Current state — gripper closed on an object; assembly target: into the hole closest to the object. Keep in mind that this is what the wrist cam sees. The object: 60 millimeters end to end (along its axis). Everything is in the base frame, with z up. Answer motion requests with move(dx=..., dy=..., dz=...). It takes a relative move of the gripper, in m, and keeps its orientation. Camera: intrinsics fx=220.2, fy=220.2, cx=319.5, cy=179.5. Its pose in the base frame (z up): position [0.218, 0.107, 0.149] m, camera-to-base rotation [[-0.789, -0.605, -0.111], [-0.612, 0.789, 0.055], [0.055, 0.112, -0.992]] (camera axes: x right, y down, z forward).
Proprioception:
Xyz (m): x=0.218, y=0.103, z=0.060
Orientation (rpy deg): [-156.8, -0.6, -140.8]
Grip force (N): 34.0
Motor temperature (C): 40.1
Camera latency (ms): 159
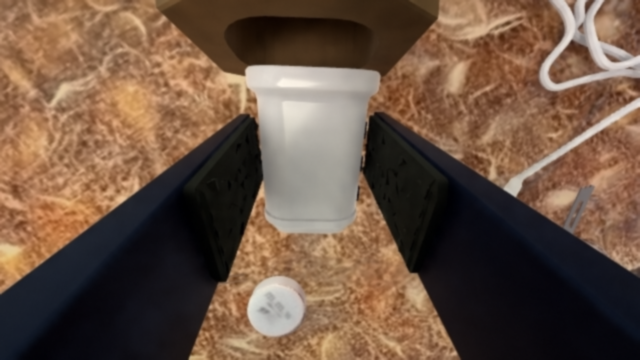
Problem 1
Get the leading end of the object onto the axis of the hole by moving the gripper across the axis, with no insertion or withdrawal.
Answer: move(dx=0.003, dy=0.002, dz=0.002)
